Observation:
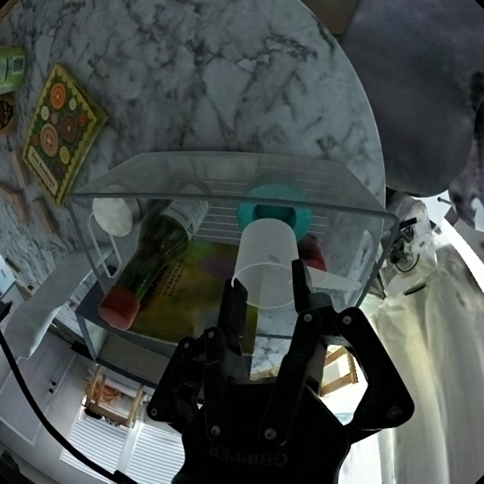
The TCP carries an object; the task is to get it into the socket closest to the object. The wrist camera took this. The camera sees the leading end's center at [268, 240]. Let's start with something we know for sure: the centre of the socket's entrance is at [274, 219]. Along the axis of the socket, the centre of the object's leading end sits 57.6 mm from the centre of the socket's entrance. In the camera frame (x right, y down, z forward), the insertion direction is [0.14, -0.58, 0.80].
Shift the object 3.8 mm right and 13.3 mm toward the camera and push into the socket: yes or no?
No. That move goes the wrong way. Swing the object's back end 4 degrees toward the camera, pivoting on its leading end. Move the object 3.8 mm right and 13.3 mm away from the camera. Then guide it straight in.
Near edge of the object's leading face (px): [269, 217]
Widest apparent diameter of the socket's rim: 45 px
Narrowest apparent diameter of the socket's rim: 39 px
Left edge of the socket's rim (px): [251, 217]
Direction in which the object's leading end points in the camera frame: [0.11, -0.64, 0.76]
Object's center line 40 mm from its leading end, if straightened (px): [265, 274]
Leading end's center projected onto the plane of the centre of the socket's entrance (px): [270, 207]
